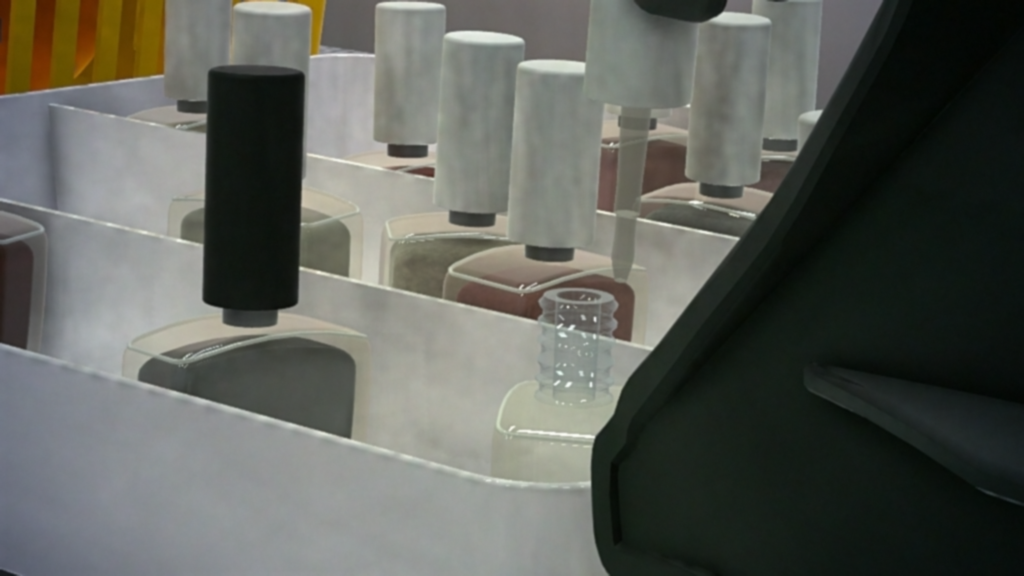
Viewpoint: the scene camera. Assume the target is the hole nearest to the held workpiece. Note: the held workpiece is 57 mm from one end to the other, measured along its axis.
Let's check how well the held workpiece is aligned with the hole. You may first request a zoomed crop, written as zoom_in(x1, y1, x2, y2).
zoom_in(460, 80, 730, 350)
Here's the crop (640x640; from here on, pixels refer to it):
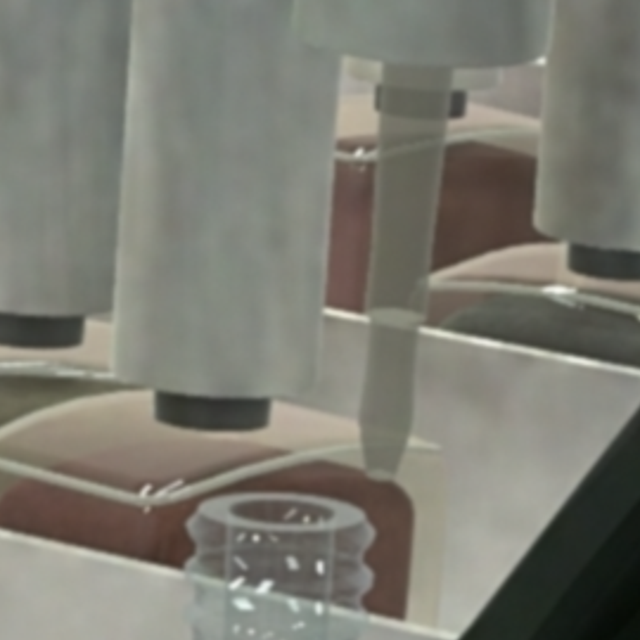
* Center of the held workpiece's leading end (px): (380, 475)
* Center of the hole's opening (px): (281, 512)
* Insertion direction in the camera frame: [-0.04, 0.97, 0.23]
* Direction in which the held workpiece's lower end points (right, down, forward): [-0.08, 0.96, 0.28]
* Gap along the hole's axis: 3 mm
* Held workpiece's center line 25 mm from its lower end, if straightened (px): (402, 68)
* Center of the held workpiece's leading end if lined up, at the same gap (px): (284, 464)
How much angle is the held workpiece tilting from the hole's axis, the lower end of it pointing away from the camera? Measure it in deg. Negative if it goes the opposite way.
3
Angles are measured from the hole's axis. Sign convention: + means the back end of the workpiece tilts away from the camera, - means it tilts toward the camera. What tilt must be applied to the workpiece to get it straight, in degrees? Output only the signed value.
+3
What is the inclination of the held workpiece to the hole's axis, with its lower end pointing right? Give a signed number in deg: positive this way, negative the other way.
-2
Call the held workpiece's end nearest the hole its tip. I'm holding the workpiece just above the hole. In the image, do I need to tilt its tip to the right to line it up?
Yes
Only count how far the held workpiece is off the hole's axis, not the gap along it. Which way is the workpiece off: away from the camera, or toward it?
toward
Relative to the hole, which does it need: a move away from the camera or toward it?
away
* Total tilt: 4 degrees
